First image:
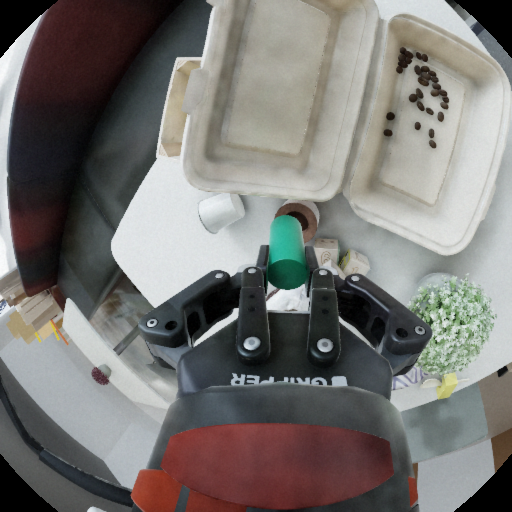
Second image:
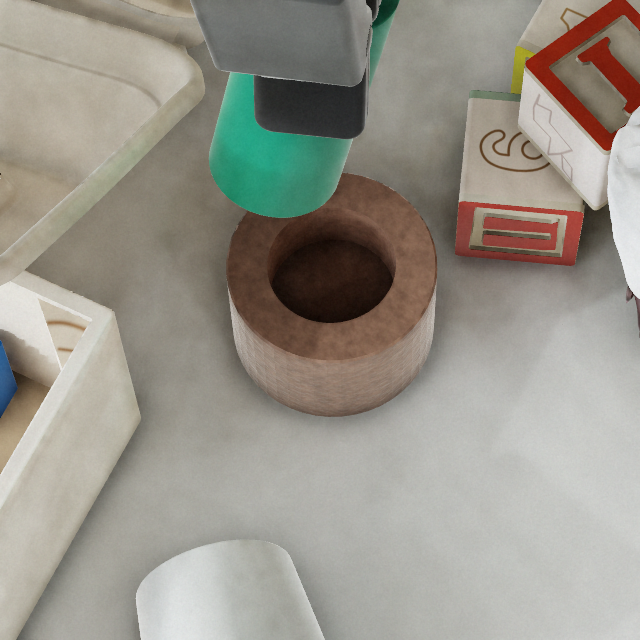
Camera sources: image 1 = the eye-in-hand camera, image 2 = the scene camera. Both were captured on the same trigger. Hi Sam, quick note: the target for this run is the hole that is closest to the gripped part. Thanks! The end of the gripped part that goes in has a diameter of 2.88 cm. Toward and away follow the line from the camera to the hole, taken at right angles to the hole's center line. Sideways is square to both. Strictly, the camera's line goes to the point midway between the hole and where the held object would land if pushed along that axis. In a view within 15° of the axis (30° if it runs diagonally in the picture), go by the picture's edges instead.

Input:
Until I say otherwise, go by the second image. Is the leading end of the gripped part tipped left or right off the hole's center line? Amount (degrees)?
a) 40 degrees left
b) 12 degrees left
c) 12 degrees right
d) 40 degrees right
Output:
b

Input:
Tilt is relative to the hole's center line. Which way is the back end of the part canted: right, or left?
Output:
It's canted right.

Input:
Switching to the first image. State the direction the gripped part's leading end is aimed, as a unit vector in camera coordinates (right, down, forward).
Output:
[0.10, -0.60, 0.79]

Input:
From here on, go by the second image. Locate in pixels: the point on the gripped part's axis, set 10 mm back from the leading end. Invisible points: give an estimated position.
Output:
(282, 137)

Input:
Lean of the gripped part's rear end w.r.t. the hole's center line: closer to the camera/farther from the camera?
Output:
farther

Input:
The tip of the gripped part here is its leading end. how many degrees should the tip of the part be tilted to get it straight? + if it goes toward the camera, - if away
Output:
-10°

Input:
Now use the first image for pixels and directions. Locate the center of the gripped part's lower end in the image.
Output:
(285, 229)

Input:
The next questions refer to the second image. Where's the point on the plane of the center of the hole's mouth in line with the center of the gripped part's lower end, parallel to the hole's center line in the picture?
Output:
(281, 261)

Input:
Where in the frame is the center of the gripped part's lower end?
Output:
(274, 165)

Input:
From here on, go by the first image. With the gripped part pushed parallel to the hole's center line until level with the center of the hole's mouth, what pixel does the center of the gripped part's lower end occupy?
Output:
(294, 214)

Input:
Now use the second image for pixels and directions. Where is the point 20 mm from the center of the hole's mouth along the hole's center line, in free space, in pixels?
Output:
(330, 227)

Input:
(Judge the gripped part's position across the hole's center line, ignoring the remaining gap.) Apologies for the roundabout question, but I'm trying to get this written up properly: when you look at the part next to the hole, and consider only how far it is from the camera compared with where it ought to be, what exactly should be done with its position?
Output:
Move it closer to the camera

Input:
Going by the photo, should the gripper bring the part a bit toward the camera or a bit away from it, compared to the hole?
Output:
A bit toward the camera, 1.5 mm.

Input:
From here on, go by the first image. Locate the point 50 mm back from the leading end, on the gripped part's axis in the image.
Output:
(286, 265)

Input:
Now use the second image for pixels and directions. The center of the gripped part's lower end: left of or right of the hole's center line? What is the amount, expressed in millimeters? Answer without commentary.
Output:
left, 11.6 mm

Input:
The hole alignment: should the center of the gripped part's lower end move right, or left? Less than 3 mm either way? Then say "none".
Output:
right

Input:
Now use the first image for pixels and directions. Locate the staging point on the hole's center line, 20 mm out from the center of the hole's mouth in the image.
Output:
(292, 230)

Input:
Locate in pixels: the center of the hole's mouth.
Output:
(295, 224)

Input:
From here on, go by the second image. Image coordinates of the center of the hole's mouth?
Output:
(331, 264)

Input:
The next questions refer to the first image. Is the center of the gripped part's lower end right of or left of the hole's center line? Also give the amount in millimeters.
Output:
left, 5.8 mm
